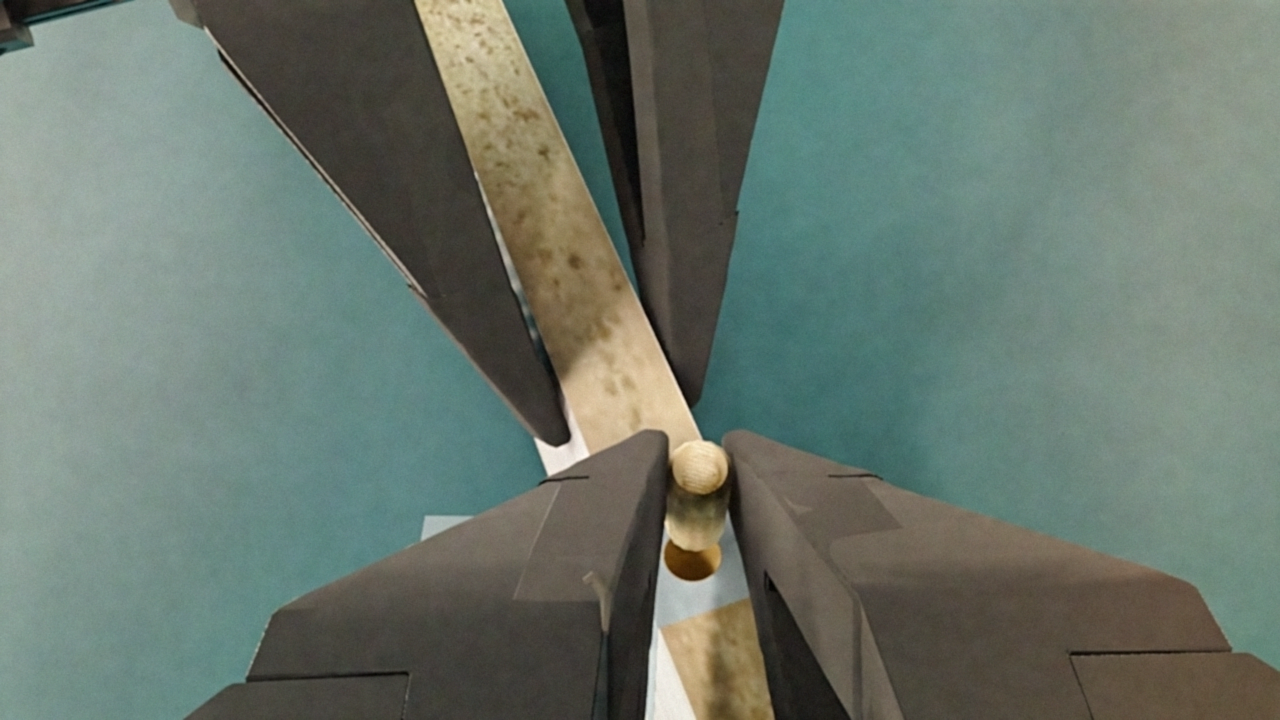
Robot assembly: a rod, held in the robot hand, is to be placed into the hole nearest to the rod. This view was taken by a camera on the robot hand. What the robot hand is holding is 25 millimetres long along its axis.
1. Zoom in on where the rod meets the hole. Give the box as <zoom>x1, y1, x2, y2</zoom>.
<zoom>550, 370, 830, 650</zoom>
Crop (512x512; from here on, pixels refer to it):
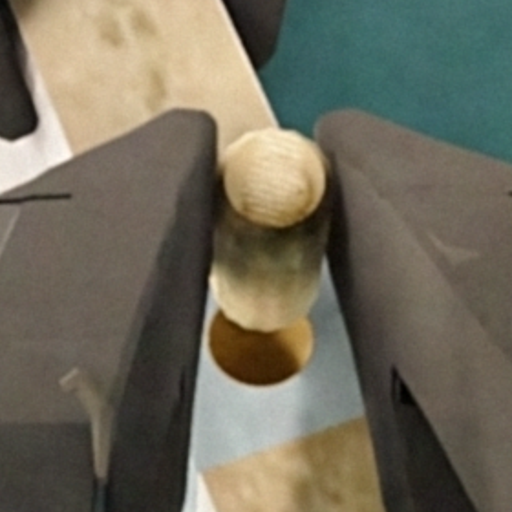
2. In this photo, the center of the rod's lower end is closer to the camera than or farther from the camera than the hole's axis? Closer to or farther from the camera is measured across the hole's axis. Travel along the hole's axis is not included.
Farther
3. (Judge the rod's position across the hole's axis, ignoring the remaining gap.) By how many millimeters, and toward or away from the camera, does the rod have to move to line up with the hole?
1.9 mm toward the camera.
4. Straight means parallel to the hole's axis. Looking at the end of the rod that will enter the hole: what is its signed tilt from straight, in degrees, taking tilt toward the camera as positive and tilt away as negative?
-12°
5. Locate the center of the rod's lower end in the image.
(265, 283)
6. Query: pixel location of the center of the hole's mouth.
(260, 338)
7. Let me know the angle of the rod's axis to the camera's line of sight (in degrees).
16 degrees
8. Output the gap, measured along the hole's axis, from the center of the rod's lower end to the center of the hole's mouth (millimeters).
5.3 mm
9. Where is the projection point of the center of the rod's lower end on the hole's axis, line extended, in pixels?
(261, 306)
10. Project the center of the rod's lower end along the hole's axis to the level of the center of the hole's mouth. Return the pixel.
(263, 316)
